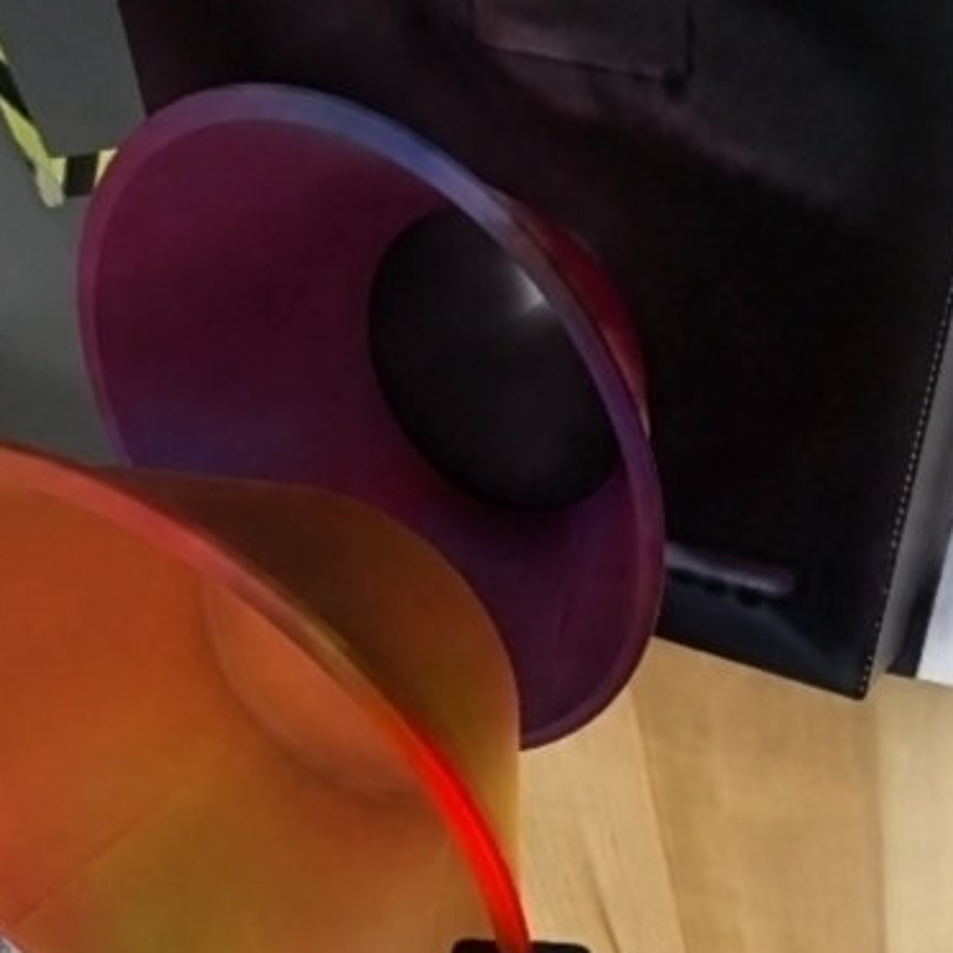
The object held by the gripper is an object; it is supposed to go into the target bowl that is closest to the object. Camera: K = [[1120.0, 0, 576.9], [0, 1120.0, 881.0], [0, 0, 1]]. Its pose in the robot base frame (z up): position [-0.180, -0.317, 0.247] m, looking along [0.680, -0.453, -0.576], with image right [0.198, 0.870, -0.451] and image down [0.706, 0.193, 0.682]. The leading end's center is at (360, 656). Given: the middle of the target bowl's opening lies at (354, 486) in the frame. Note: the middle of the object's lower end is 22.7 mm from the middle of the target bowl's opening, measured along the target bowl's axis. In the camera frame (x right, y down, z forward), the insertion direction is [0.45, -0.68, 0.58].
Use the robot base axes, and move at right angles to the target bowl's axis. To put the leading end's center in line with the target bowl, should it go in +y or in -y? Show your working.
Move down in the image ≈ -21.6 mm, along [0.84, 0.55, 0.00]
Move away from the camera ≈ -3.0 mm, along [0.55, -0.84, 0.00]
y: -21.6 × 0.55 + -3.0 × -0.84 = -9.4 mm
Answer: -y
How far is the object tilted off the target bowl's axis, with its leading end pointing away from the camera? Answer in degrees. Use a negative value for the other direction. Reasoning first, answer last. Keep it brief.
If it were straight, the object would be seen about 53° from end-on
It's seen about 48° from end-on
Its tail end leans 53 - 48 = 5° towards the camera, so its leading end points away from the camera
Answer: 5
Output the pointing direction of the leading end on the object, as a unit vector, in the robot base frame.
[0.05, -0.07, -1.00]
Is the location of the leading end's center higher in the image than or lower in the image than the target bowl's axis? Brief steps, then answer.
Leading end at (360, 656), target bowl at (354, 486)
Gap along the axis ≈ 22.7 mm
Pushed straight in, it lands at (428, 587)
Its miss has a component of 124.5 px down in the image
Scale that way ≈ 5.75 px/mm
Offset = 124.5 / 5.75 = 21.7 mm
Answer: Lower
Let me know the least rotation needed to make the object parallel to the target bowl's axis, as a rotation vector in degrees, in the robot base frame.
[4, 3, 0]
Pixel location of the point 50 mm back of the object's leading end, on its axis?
(181, 834)
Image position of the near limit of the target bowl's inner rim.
(539, 291)
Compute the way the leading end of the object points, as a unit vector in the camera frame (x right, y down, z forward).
[0.40, -0.66, 0.64]
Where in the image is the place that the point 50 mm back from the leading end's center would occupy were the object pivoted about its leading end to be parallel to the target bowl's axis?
(172, 844)
